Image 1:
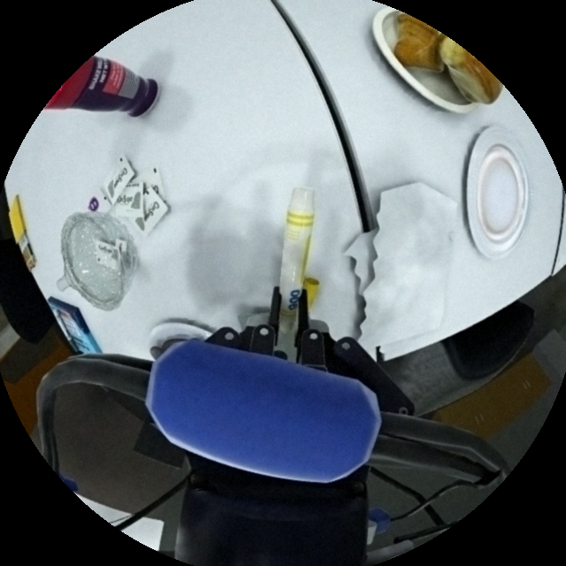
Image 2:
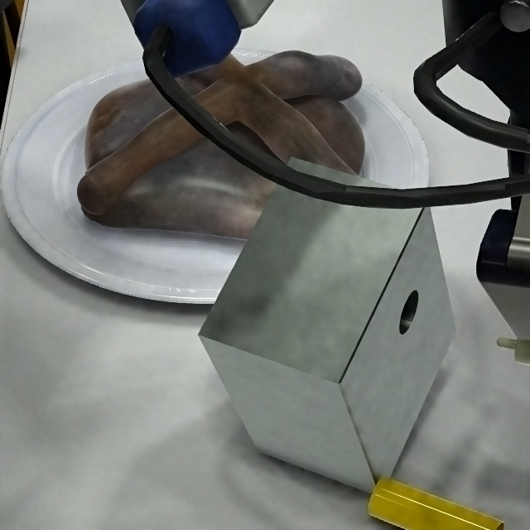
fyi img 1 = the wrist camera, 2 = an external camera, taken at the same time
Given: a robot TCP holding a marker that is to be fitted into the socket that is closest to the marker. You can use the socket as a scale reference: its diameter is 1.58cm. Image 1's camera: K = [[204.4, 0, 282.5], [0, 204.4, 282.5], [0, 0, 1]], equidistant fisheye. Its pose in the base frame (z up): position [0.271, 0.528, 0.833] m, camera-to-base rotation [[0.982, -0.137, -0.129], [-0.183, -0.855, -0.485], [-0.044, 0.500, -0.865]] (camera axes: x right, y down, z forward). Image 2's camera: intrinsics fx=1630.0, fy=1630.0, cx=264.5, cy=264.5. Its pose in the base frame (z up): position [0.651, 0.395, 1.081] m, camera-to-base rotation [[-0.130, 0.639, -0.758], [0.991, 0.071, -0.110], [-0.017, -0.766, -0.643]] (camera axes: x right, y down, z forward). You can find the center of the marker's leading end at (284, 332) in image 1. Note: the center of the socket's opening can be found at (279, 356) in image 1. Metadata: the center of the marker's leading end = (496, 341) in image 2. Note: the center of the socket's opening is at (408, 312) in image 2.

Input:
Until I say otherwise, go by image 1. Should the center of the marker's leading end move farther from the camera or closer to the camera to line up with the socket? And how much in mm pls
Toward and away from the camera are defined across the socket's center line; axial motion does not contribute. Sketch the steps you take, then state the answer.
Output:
Image 1: leading end at (284, 332), socket at (279, 356)
Image 2: leading end at (496, 341), socket at (408, 312)
Let g be the gap along the axis, d the offset away from image 1's camera, and s the offset to the right in image 1
s ≈ -0.6 mm
In image 1 it looks 20.6 mm out along the axis: 0.64 g + 0.77 d = 20.6
In image 2 it looks 30.6 mm out along the axis: 0.96 g + 0.16 d - 0.23 s = 30.6
Solving: g = 31.7 mm, d = 0.4 mm
Answer: Closer, 0.4 mm
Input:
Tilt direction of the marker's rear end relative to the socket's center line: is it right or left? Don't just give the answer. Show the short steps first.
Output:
Leading end at (284, 332)
50 mm back along its center line: (291, 283)
If it were straight, that would be at (297, 280)
The difference has a component of 5.1 px left
At about 1.49 px/mm, that's 5.1 / 1.49 = 3.4 mm
Its rear end leans asin(3.4 / 50) = 4° that way, so its leading end points right
Answer: Left
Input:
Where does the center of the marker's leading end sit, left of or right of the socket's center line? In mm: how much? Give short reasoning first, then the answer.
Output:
Leading end at (284, 332), socket at (279, 356)
Gap along the axis ≈ 31.6 mm
Pushed straight in, it lands at (278, 356)
Its miss has a component of 0.7 px left
Scale that way ≈ 1.09 px/mm
Offset = 0.7 / 1.09 = 0.6 mm
Answer: Left, 0.6 mm
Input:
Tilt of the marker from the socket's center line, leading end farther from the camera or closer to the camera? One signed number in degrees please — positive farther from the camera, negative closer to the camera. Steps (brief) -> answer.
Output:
If it were straight, the marker would be seen about 47° from end-on
It's seen about 40° from end-on
Its rear end leans 47 - 40 = 7° closer to the camera, so its leading end points farther from the camera
Answer: +7
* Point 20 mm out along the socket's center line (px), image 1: (283, 342)
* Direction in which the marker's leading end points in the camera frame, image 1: [-0.08, 0.81, 0.59]
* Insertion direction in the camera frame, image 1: [-0.17, 0.85, 0.50]
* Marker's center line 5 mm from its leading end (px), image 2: (511, 343)
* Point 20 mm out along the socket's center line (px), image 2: (463, 330)
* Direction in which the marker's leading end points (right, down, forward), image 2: [-0.91, -0.16, 0.37]
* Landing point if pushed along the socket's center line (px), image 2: (409, 312)
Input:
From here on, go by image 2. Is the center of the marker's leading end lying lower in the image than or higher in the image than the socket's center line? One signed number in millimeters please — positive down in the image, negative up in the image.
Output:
0.0
